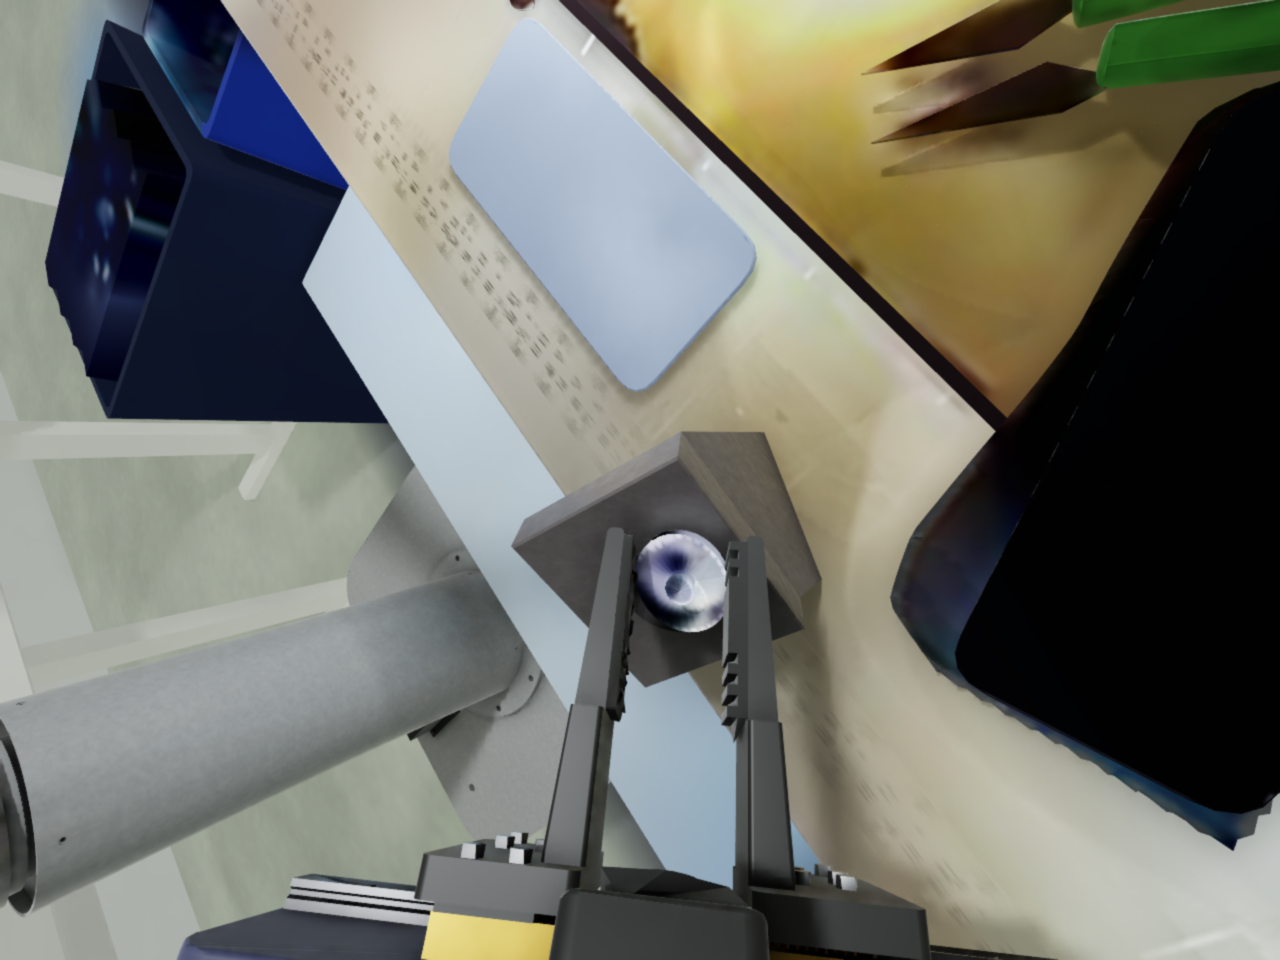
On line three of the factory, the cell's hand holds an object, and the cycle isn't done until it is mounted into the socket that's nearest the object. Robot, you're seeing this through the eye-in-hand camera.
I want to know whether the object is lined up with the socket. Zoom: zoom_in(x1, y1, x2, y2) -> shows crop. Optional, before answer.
zoom_in(580, 420, 840, 680)
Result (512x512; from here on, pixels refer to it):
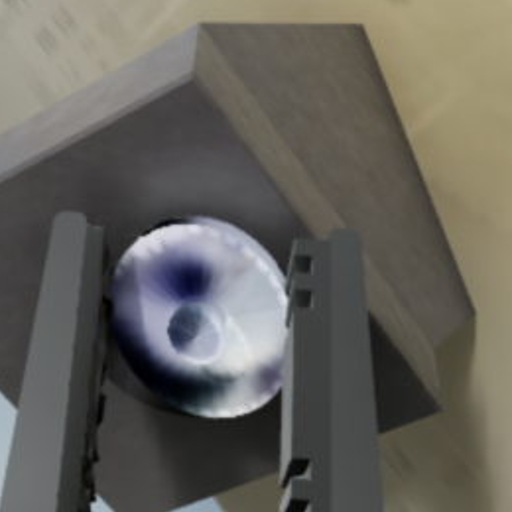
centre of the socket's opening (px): (177, 341)
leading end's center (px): (207, 306)
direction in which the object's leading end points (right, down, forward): [0.10, -0.12, 0.99]
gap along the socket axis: 4.8 mm
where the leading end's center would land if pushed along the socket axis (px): (209, 282)

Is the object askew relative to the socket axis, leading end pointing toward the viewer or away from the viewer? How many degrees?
away, 24°

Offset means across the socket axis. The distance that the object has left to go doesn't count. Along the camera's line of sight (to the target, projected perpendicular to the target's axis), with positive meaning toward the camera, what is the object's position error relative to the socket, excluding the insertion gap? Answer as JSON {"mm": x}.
{"mm": 10.9}

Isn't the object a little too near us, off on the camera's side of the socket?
Yes
